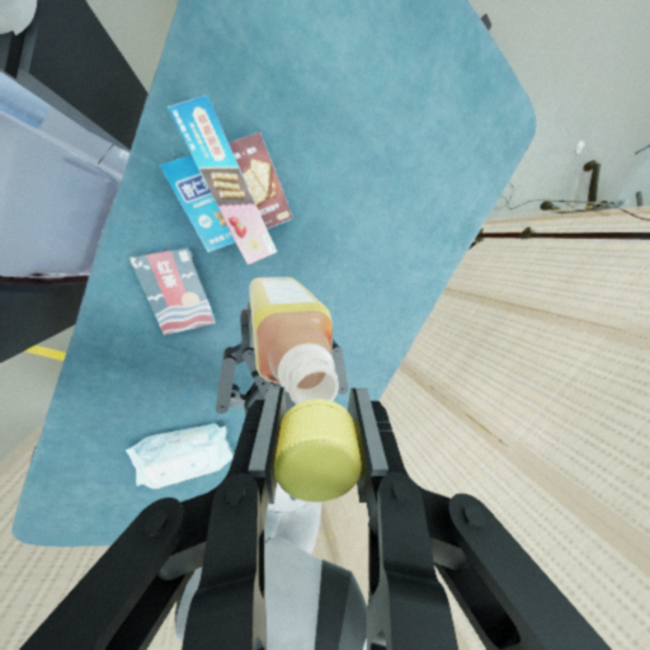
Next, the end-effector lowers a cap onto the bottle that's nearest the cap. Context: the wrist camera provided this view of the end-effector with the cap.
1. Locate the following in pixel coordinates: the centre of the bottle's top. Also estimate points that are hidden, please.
(316, 390)
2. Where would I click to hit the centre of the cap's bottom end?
(317, 428)
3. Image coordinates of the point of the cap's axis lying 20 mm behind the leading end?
(318, 470)
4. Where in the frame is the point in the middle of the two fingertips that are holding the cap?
(317, 412)
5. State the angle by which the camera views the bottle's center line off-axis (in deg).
38°
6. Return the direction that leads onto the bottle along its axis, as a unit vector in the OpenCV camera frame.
[-0.30, -0.33, 0.90]
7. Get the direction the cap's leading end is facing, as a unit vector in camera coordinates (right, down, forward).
[-0.04, -0.33, 0.94]
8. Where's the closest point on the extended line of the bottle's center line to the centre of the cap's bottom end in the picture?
(330, 421)
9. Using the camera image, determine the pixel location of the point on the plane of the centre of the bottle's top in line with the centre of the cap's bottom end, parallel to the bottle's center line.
(305, 396)
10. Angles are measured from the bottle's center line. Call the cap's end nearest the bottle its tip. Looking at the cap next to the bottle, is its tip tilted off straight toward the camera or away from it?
Its tip is tilted off away from the camera.
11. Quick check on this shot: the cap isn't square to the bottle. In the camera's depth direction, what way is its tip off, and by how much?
Away from the camera, 5°
